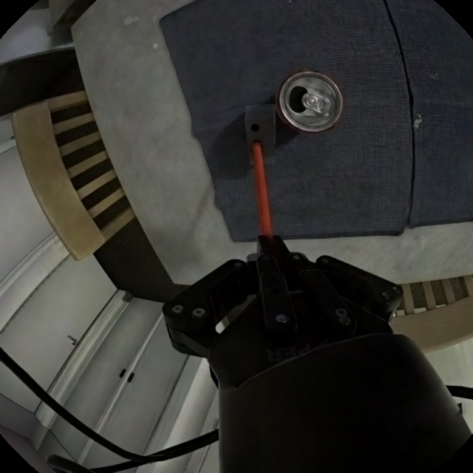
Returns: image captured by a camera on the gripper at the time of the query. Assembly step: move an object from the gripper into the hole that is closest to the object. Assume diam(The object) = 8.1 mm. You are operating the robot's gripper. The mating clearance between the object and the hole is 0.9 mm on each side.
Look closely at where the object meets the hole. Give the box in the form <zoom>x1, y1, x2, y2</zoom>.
<zoom>190, 90, 290, 190</zoom>
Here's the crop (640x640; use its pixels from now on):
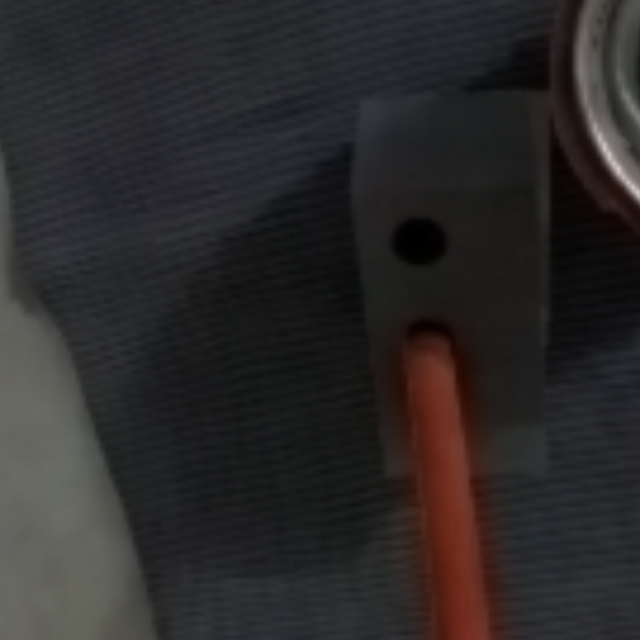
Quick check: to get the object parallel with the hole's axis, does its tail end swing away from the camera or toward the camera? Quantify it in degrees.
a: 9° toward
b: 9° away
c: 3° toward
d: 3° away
a
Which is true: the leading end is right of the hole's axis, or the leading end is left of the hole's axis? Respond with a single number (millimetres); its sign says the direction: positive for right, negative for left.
-0.3
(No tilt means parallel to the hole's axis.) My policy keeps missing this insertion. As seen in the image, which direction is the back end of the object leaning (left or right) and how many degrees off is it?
Right, 6 degrees
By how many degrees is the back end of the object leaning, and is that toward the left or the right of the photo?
6°, toward the right.
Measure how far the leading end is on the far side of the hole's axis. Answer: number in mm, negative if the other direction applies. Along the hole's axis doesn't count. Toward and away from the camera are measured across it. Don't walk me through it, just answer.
-4.4
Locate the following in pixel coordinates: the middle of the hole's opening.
(428, 341)
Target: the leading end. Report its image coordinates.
(426, 345)
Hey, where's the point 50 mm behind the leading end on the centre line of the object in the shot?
(454, 565)
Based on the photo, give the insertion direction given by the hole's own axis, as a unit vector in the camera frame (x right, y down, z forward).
[0.08, -0.86, 0.51]
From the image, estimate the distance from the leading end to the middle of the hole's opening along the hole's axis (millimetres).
7.9 mm
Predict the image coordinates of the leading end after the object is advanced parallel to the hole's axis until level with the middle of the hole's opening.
(426, 321)
